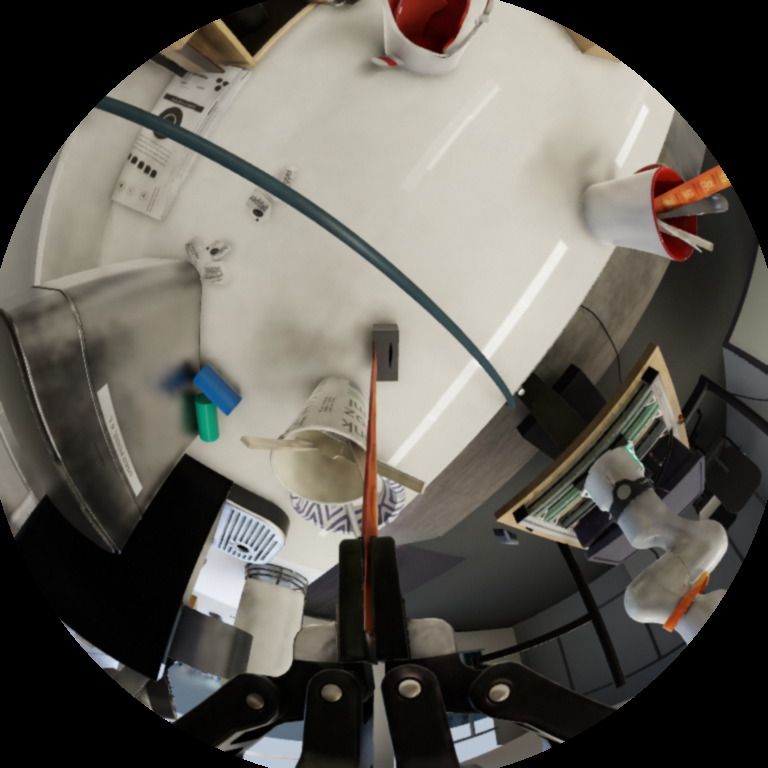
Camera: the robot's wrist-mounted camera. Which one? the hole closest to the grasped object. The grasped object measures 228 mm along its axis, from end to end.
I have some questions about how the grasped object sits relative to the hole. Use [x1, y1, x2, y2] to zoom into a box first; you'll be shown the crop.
[310, 340, 410, 440]
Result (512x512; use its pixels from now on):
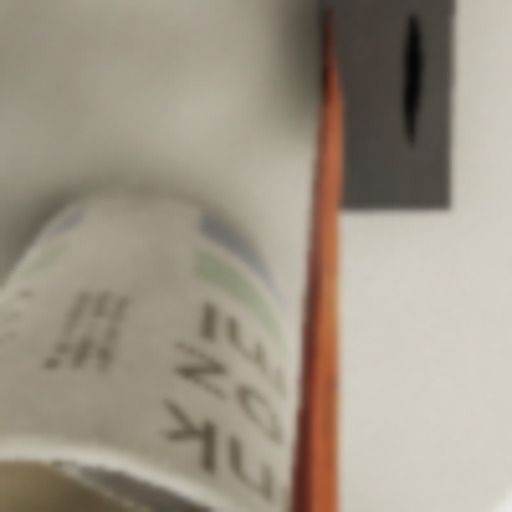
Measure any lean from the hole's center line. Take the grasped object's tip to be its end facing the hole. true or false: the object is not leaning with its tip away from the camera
false
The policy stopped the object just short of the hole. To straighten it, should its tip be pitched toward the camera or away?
Its tip should be pitched toward the camera.
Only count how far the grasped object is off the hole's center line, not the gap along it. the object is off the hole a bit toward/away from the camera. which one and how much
toward, 3.1 mm
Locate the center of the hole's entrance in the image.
(413, 83)
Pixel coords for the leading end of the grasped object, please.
(331, 75)
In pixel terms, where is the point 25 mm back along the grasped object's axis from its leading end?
(329, 123)
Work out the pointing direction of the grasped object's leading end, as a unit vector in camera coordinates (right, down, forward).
[-0.02, -0.42, 0.91]
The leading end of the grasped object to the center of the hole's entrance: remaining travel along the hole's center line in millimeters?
Unclear at this size: roughly 0 to 7 mm. A closer look would help.
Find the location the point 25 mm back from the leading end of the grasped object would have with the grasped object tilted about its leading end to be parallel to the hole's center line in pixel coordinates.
(330, 127)
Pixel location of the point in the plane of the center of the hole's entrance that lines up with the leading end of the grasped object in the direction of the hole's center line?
(331, 71)
